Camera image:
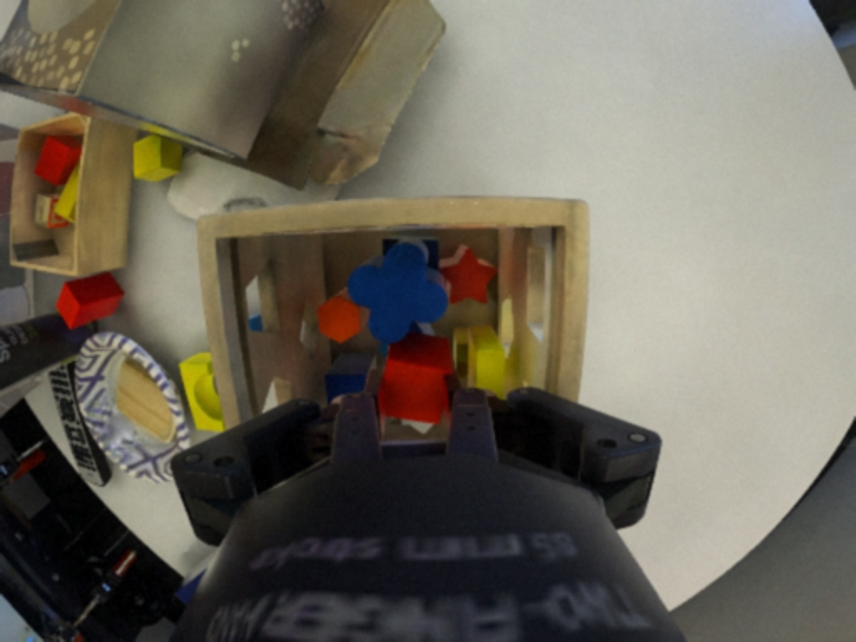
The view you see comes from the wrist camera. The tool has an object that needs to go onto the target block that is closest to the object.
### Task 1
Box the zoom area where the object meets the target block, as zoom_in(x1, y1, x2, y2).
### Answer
zoom_in(320, 260, 490, 430)
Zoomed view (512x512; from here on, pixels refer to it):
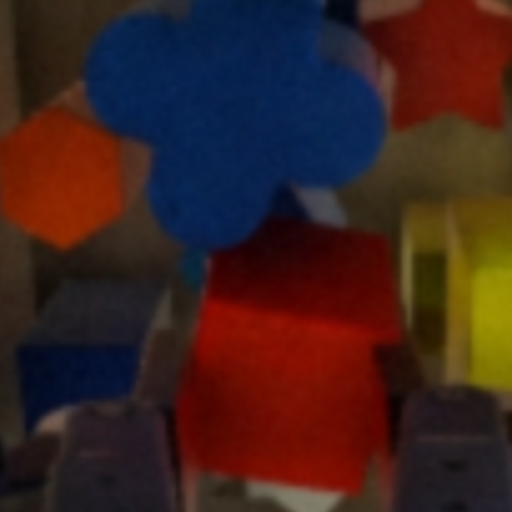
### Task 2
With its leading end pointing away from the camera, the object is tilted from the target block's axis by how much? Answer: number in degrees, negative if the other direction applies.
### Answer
-6
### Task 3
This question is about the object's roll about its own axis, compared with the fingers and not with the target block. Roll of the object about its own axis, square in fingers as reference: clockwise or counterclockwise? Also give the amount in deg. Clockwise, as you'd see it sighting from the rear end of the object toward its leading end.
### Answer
Clockwise, 13 degrees
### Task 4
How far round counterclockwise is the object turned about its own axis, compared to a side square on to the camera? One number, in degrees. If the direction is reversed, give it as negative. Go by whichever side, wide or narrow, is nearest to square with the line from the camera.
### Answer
-12
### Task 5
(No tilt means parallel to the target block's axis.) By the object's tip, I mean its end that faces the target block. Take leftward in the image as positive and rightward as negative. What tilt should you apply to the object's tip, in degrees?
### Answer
-5°
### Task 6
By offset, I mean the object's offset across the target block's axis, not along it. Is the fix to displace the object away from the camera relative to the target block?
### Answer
Yes
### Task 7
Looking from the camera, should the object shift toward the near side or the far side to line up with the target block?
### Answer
Far side
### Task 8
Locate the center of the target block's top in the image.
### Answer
[262, 271]
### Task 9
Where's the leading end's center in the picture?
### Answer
[288, 298]
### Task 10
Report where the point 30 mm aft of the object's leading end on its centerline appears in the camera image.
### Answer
[290, 388]
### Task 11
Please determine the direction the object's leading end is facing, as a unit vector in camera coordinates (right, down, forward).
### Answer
[-0.04, -0.35, 0.94]
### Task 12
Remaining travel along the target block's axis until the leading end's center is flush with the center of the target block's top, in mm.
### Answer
Unclear from this far: probably 15 to 39 mm. A closer look would help.
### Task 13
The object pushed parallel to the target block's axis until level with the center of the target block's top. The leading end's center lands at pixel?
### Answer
[295, 247]
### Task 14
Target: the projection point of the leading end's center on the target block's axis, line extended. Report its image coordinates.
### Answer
[250, 325]
